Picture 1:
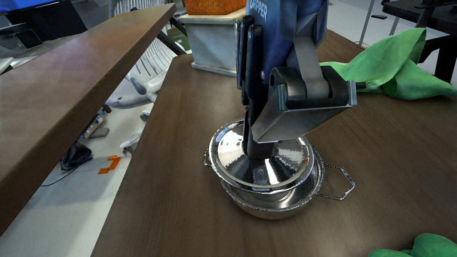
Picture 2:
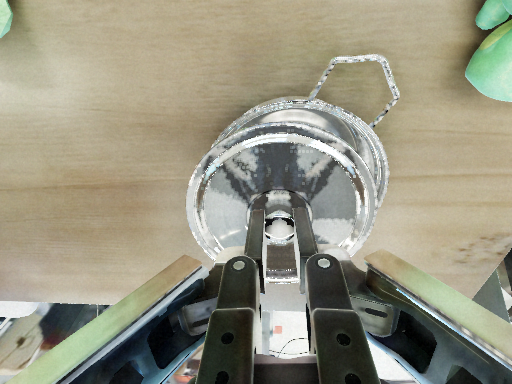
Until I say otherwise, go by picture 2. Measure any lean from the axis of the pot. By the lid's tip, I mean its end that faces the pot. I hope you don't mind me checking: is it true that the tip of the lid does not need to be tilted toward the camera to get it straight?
No
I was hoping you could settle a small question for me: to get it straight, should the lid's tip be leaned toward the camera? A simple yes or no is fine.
Yes
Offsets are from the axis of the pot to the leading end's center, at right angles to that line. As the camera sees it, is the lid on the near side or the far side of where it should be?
the far side
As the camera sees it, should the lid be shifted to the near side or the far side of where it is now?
the near side
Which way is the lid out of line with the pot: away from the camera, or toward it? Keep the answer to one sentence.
It is out of line away from the camera.
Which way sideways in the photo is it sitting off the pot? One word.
left
